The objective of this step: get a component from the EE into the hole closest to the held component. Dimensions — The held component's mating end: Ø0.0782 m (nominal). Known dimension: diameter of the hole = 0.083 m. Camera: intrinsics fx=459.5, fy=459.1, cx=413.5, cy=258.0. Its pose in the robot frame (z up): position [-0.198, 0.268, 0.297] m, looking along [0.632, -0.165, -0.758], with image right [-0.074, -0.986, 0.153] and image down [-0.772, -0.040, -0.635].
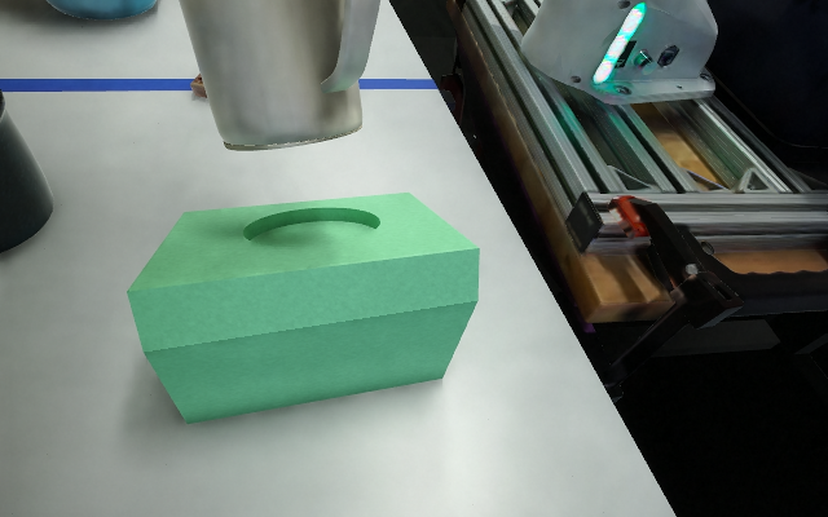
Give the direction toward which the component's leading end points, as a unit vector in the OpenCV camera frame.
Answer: [0.11, 0.90, 0.42]
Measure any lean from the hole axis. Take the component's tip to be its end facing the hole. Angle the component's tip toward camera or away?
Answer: toward
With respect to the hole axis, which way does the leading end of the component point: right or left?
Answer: Right
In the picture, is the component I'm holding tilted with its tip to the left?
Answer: No
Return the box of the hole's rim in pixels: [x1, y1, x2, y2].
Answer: [243, 207, 380, 246]
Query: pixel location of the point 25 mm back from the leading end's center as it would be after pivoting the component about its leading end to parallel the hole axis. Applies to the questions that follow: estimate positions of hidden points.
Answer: [290, 88]
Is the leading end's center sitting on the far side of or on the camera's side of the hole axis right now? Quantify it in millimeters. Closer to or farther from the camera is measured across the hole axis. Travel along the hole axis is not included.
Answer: Unclear from this view: probably between 14 mm to the camera's side and 1 mm to the camera's side. A closer look or another angle would help.
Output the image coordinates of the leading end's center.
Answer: [295, 135]
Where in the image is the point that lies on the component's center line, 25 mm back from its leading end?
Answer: [285, 88]
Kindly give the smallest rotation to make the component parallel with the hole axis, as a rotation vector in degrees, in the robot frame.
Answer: [4, 3, -3]
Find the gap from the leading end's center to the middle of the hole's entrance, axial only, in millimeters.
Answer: 55
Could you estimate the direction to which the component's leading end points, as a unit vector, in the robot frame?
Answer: [-0.44, -0.21, -0.87]
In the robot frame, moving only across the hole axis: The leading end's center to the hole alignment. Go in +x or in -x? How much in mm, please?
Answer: Can't tell exactly from this view: somewhere between 4 mm -x and 9 mm +x. I'd look again from closer, or from another side.
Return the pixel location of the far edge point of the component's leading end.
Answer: [294, 127]
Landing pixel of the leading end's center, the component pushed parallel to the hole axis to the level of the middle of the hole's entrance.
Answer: [306, 228]
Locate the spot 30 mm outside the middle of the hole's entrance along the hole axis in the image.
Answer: [308, 176]
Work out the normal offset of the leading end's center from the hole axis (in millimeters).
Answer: 9
